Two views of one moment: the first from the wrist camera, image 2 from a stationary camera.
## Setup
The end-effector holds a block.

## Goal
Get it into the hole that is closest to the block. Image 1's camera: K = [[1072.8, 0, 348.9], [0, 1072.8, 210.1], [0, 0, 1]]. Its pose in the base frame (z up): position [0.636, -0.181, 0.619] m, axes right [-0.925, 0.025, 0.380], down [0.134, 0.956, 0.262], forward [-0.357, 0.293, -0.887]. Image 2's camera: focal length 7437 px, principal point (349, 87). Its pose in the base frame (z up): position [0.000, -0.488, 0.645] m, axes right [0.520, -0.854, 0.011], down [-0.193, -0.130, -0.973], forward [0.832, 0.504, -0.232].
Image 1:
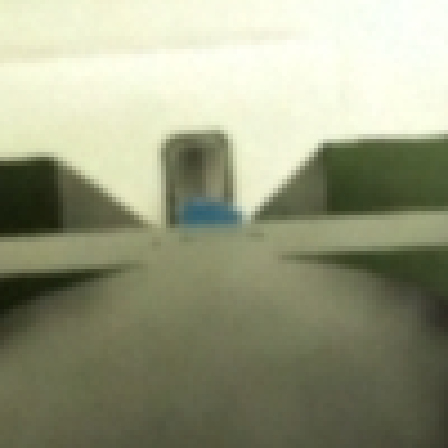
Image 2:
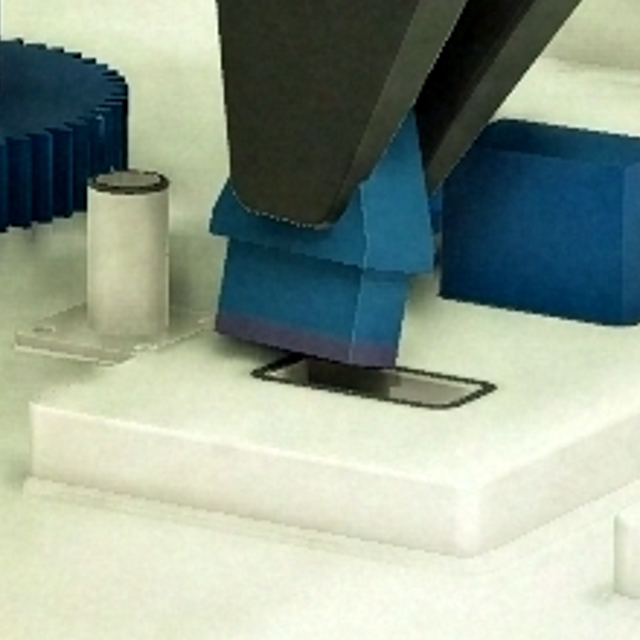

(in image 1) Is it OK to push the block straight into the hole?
No. Tilt the block's back end 14° right, pivoting on its leading end. Roll it 12° counterclockwise, as seen from its back end. Shift the block 8 mm up in the image. Then guide it straight in.
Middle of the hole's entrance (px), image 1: (200, 201)
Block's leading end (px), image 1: (202, 251)
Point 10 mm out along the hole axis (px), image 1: (216, 217)
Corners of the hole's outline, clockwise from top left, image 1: (173, 147), (218, 142), (225, 253), (182, 260)
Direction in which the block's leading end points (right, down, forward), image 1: [-0.14, -0.26, 0.95]
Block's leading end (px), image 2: (303, 350)
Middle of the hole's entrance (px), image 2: (373, 380)
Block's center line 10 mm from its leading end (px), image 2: (320, 249)
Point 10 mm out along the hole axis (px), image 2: (374, 280)
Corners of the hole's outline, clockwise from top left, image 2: (267, 374), (308, 356), (480, 386), (440, 404)
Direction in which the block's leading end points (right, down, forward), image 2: [-0.16, 0.99, 0.03]
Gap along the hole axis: 2 mm
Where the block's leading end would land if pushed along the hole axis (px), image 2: (303, 366)
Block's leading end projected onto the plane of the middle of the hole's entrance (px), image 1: (200, 248)

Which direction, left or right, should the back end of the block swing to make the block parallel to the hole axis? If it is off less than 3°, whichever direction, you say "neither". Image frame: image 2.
Left

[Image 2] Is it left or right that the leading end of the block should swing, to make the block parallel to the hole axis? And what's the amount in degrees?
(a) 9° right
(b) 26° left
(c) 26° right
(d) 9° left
a
